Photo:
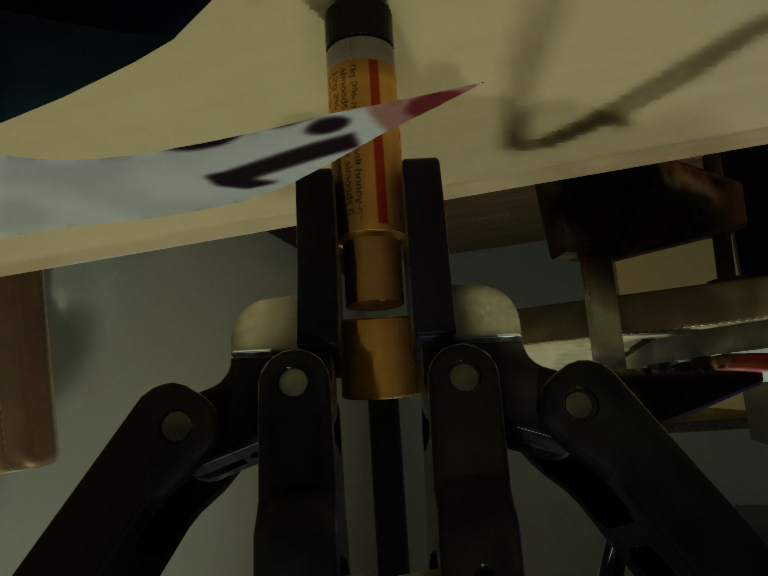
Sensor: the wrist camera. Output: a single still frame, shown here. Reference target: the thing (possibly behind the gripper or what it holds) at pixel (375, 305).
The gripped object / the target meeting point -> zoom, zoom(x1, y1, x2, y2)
zoom(280, 270, 430, 420)
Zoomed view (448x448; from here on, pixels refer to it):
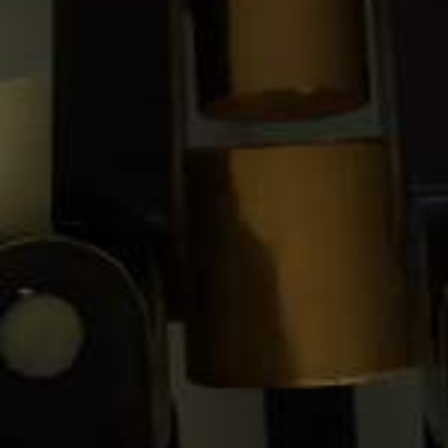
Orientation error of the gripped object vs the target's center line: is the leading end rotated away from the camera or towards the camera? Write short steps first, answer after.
Leading end at (288, 143)
10 mm back along its center line: (297, 294)
If it were straight, that would be at (297, 294)
The difference has a component of 2.4 px away from the camera
At about 1.53 px/mm, that's 2.4 / 1.53 = 1.6 mm
Its back end leans asin(1.6 / 10) = 9° that way, so its leading end points towards the camera
Answer: towards
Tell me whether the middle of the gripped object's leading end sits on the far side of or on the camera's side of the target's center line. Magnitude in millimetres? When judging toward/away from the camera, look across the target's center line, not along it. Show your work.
Leading end at (288, 143), target at (284, 106)
Gap along the axis ≈ 2.5 mm
Pushed straight on, it lands at (286, 105)
Its miss has a component of 0.6 px towards the camera
Scale that way ≈ 2.89 px/mm
Offset = 0.6 / 2.89 = 0.2 mm
Answer: camera's side, 0.2 mm
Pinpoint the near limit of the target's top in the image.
(283, 88)
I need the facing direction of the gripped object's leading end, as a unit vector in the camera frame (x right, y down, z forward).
[-0.06, -1.00, 0.06]
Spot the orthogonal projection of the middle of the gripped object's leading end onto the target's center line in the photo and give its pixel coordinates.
(286, 143)
